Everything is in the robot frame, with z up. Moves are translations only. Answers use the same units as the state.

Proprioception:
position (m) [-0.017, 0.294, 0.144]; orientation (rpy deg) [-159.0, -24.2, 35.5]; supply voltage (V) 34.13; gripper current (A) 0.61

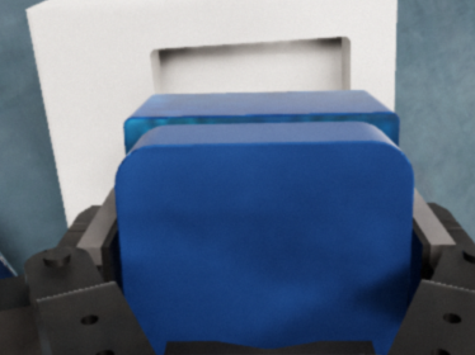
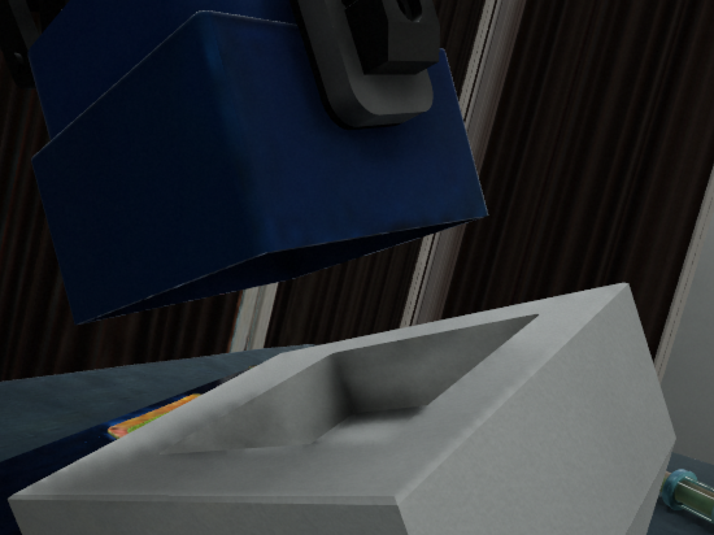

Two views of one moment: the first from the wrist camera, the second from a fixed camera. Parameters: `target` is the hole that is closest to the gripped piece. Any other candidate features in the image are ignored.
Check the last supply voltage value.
34.13 V
